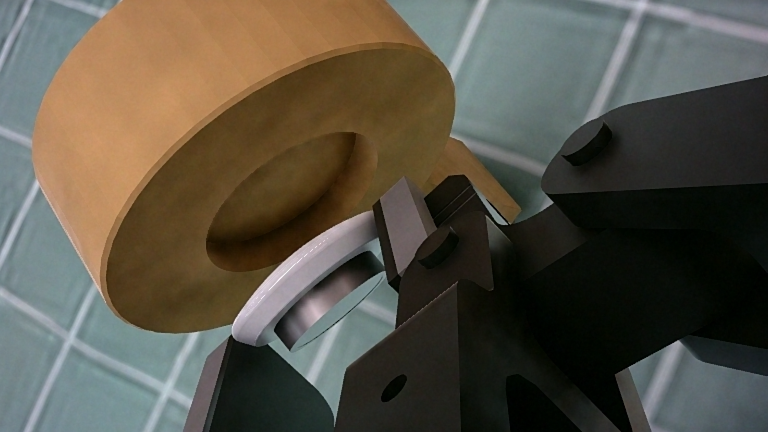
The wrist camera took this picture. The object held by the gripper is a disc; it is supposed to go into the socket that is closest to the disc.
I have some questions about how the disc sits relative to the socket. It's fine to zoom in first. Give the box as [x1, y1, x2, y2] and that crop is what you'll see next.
[200, 30, 570, 400]
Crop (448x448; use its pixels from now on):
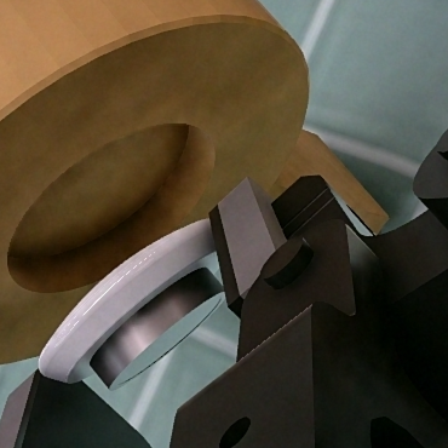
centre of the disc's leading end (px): (116, 276)
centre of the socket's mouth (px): (115, 212)
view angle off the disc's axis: 78.4°
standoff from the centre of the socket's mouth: 8 mm
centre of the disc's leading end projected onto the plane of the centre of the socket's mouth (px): (84, 231)

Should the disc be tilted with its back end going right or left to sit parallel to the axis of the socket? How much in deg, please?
left, 3.9°

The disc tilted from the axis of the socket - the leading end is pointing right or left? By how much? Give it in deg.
left, 3.9°

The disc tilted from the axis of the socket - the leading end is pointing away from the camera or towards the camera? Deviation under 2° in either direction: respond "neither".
towards

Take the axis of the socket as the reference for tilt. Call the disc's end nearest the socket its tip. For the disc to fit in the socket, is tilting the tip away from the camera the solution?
Yes

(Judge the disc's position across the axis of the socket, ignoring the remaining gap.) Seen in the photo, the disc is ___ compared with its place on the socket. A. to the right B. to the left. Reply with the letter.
B
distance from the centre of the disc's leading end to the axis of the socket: 5 mm
